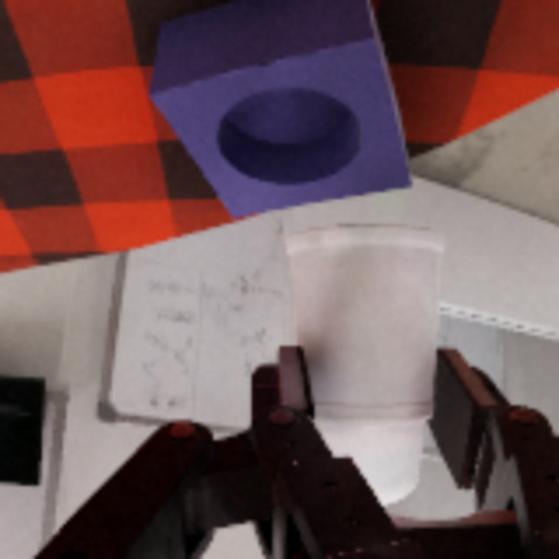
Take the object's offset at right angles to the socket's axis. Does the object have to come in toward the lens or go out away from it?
out
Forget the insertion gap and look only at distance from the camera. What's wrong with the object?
Too close to the camera.
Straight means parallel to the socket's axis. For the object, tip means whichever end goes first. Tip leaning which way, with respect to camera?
Toward the camera.
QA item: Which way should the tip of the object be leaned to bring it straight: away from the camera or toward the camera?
The tip should be leaned 25° away from the camera.
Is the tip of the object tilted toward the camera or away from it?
toward
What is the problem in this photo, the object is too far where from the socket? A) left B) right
B
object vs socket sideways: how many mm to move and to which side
20 mm, left
